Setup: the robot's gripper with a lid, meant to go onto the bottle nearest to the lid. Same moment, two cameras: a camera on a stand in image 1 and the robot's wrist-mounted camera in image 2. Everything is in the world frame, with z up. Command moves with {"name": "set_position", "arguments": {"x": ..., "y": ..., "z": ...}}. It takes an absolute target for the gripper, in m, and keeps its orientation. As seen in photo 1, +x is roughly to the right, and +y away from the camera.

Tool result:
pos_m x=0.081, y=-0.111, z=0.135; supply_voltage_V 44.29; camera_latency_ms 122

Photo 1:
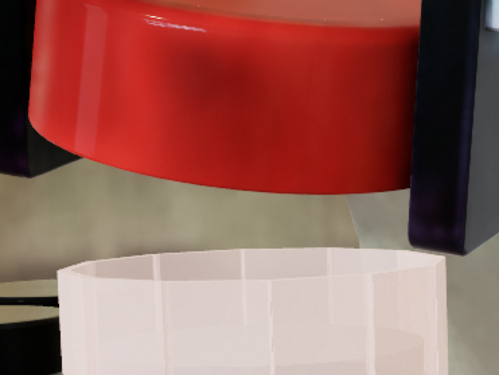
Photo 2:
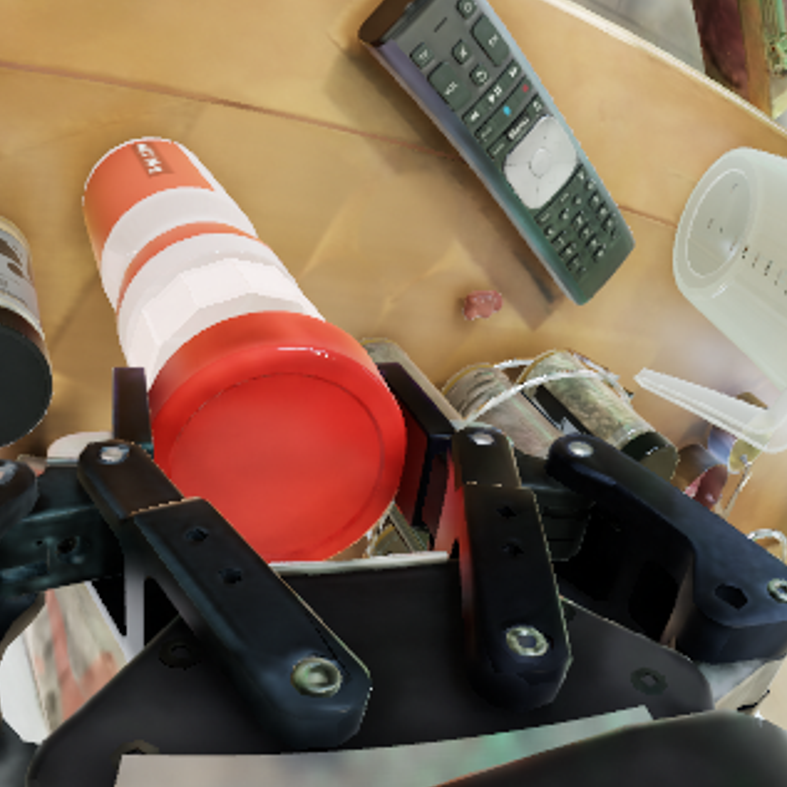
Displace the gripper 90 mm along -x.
{"name": "set_position", "arguments": {"x": -0.009, "y": -0.111, "z": 0.135}}
